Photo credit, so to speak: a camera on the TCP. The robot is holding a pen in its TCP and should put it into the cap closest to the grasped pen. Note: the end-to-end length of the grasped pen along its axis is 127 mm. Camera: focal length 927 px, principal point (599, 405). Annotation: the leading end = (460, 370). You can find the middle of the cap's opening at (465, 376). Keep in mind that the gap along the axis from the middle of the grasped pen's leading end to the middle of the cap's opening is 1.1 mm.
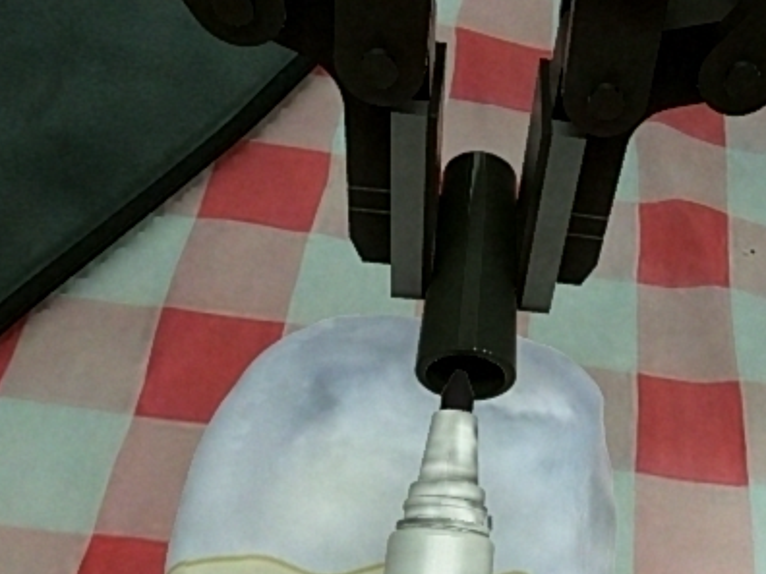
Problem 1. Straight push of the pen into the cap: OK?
No. Tilt the pen's rear end 11° towards the camera, pivoting on its leading end. Shift the pen 3.5 mm away from the camera. Then push it straight in.
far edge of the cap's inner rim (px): (464, 396)
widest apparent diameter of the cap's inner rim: 79 px
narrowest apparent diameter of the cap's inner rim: 40 px
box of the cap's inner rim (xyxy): [426, 355, 505, 396]
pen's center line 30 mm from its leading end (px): (439, 560)
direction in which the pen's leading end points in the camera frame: [0.05, -0.95, 0.32]
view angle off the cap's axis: 59°
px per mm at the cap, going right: 6.2
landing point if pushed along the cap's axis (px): (461, 364)
